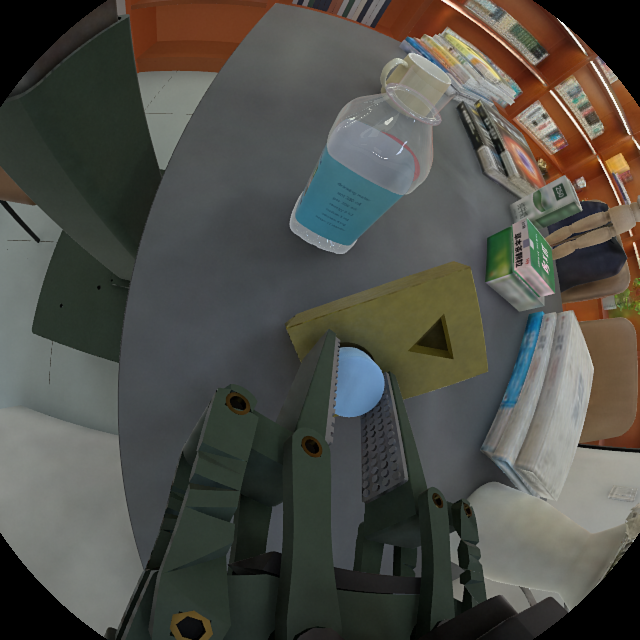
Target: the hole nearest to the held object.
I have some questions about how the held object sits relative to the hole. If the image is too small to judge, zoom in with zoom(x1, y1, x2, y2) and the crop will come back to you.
zoom(310, 320, 410, 420)
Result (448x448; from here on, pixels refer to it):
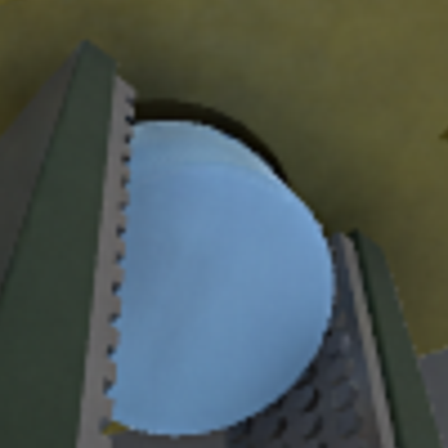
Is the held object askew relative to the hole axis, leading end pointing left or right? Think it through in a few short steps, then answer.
Leading end at (159, 250)
10 mm back along its center line: (177, 279)
If it were straight, that would be at (153, 294)
The difference has a component of 21.8 px right
At about 9.1 px/mm, that's 21.8 / 9.1 = 2.4 mm
Its back end leans asin(2.4 / 10) = 14° that way, so its leading end points left
Answer: left
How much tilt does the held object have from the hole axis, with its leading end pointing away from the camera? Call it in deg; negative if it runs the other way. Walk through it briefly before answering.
Leading end at (159, 250)
10 mm back along its center line: (177, 279)
If it were straight, that would be at (153, 294)
The difference has a component of 16.3 px toward the camera
At about 7.69 px/mm, that's 16.3 / 7.69 = 2.1 mm
Its back end leans asin(2.1 / 10) = 12° that way, so its leading end points away from the camera
Answer: 12
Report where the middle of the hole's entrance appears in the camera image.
(164, 220)
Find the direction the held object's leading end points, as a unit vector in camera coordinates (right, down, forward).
[-0.11, -0.12, 0.99]
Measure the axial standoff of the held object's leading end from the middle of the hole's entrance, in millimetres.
7.4
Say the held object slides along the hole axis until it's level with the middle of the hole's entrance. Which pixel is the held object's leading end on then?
(164, 220)
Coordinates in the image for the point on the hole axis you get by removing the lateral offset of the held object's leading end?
(160, 249)
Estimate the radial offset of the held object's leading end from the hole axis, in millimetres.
0.0
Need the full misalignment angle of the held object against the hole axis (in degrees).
19
